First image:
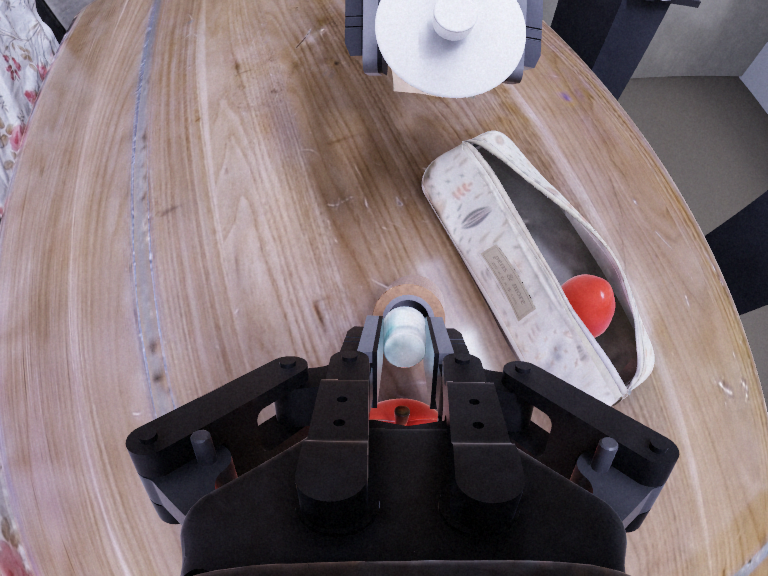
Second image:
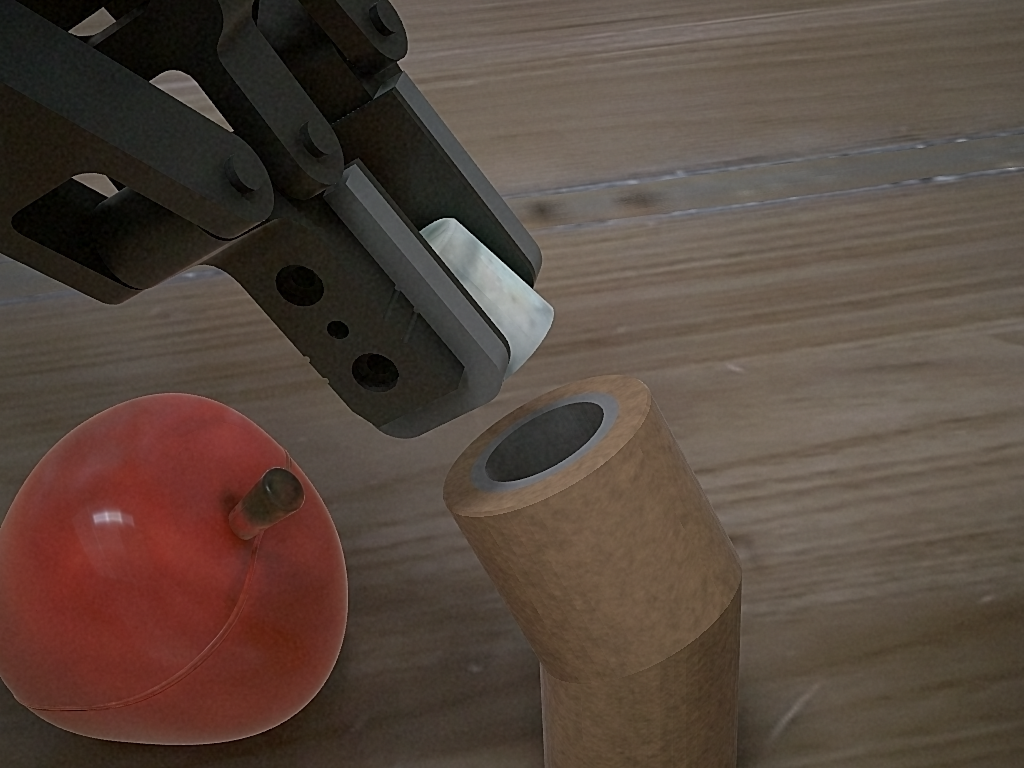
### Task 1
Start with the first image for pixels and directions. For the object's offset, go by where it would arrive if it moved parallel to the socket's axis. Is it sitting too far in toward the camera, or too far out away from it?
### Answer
Too far in toward the camera
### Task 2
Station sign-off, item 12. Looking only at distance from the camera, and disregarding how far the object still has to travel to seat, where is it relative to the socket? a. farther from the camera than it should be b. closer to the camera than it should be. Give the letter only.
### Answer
b
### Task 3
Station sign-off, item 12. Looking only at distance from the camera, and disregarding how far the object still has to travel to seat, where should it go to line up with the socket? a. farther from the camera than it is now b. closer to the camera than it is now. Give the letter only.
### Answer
a
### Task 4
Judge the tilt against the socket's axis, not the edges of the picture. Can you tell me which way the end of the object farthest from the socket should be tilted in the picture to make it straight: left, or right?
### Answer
Left
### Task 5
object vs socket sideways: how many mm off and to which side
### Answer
0.9 mm, left
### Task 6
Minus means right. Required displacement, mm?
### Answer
-0.9 mm
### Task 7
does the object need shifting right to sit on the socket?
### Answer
yes
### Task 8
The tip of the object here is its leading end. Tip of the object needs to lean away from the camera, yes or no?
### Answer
Yes
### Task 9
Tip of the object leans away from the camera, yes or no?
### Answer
No
